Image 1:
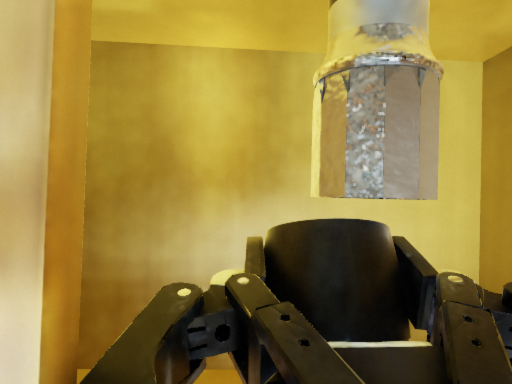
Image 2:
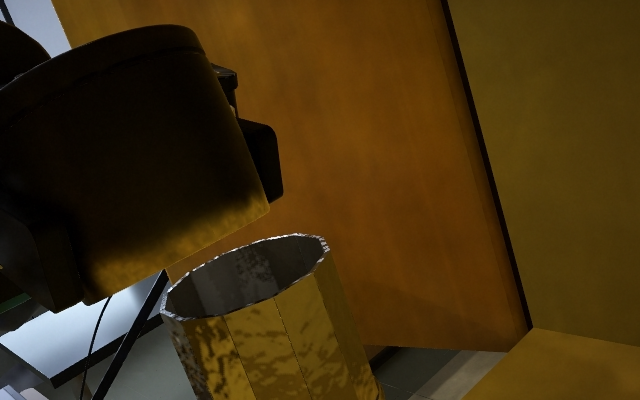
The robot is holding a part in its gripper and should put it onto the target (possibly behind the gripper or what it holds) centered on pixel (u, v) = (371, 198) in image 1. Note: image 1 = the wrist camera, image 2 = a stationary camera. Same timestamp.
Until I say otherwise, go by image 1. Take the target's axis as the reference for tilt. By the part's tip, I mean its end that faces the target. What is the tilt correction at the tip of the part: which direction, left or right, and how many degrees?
Right, 6°
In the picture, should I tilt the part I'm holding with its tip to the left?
No
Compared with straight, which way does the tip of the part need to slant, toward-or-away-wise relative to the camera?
Toward the camera
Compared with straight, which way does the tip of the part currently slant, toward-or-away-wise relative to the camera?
Away from the camera
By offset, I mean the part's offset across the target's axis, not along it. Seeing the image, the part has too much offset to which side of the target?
The left
